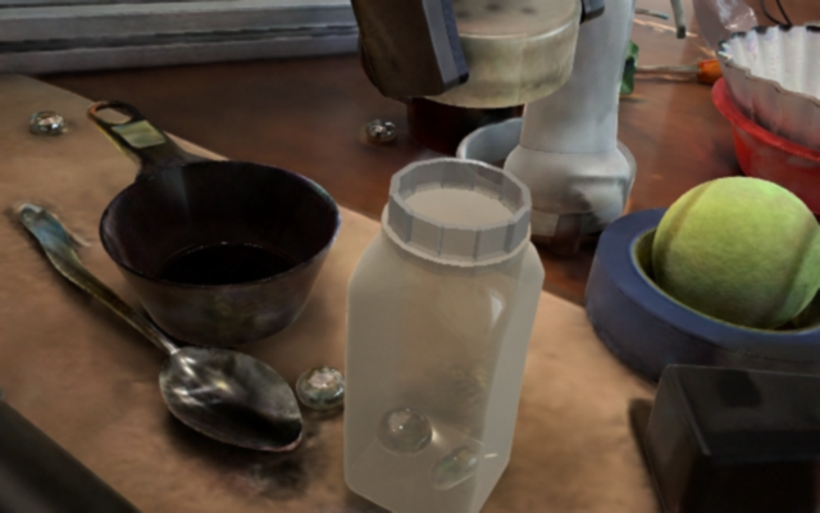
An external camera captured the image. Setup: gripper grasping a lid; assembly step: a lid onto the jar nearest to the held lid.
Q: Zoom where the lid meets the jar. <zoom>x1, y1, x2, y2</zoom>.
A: <zoom>290, 0, 700, 410</zoom>
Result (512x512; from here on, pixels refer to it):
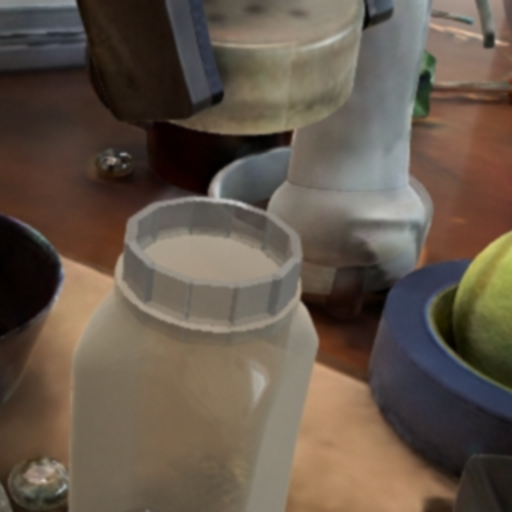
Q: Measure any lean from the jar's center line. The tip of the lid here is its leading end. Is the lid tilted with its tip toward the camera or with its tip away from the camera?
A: It's tilted 7° with its tip away from the camera.
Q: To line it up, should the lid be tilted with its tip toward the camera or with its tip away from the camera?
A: Tilt it 7° with its tip toward the camera.
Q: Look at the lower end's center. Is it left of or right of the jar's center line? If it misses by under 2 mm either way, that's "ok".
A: ok
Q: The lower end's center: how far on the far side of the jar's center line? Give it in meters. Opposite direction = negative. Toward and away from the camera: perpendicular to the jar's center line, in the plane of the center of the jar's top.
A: 0.0017
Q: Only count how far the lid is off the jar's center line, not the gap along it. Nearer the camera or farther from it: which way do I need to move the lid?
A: Nearer the camera.
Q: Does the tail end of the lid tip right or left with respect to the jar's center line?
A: left
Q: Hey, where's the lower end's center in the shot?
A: (237, 79)
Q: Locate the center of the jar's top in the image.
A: (213, 238)
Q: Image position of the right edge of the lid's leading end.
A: (354, 86)
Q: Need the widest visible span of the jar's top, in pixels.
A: 179
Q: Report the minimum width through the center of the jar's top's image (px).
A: 88
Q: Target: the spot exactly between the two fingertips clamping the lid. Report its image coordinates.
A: (261, 75)
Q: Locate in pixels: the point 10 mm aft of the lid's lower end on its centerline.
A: (241, 25)
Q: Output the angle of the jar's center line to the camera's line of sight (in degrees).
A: 61
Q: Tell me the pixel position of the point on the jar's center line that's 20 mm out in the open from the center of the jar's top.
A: (225, 143)
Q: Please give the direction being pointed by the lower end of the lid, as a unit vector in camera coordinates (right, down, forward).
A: [0.00, 0.75, 0.66]
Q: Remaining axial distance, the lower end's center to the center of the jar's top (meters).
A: 0.0316 m
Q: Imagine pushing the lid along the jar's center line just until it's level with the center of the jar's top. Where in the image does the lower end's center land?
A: (216, 234)
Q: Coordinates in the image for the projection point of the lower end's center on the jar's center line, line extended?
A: (233, 82)
